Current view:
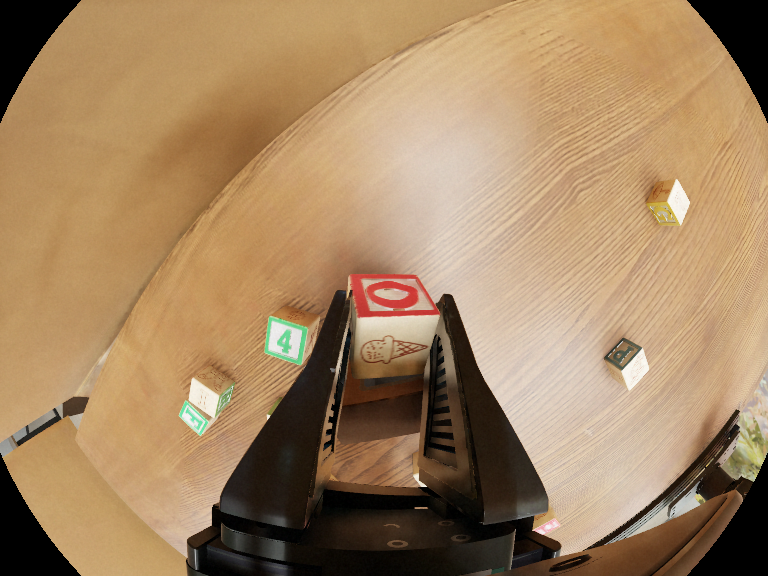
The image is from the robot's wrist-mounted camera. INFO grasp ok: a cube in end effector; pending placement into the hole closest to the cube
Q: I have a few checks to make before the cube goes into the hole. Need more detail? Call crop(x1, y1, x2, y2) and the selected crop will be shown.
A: crop(240, 230, 500, 490)
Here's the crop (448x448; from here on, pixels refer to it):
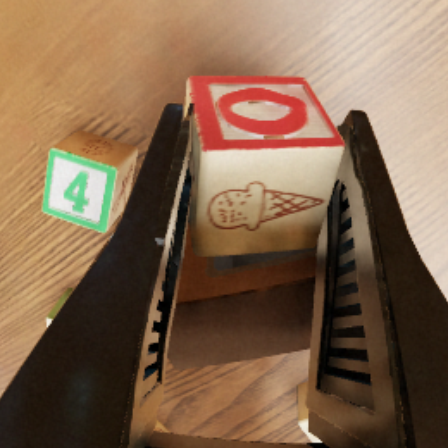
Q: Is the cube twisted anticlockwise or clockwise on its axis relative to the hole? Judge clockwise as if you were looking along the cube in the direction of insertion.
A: Anticlockwise
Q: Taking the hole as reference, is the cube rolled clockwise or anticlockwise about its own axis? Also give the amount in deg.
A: 10° anticlockwise
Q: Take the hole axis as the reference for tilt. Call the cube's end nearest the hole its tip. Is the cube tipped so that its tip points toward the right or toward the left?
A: Its tip points toward the left.
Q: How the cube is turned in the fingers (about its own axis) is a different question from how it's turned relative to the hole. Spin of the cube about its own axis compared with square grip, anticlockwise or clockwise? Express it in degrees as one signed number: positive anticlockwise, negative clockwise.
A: 12
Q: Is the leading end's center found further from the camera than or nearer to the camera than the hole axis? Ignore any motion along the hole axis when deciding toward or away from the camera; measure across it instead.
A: Nearer
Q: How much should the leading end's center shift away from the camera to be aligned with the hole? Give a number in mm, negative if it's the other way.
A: 13.7
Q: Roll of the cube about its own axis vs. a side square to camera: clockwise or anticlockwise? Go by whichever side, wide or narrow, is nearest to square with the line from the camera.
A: Anticlockwise
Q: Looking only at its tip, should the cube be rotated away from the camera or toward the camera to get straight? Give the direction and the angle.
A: Toward the camera, 10°
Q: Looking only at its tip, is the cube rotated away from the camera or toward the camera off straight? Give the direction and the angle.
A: Away from the camera, 10°
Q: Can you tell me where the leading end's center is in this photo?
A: (245, 210)
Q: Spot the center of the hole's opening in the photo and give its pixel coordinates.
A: (274, 217)
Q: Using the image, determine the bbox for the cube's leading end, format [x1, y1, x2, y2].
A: [180, 170, 318, 258]
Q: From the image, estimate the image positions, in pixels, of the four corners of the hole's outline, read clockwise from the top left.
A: (217, 196), (324, 171), (344, 243), (213, 271)
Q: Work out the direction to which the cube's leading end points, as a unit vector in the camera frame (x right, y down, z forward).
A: [-0.12, 0.86, 0.50]
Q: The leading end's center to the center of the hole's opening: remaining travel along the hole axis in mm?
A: 15.5 mm
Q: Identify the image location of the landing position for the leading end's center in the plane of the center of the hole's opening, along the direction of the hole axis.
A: (260, 254)
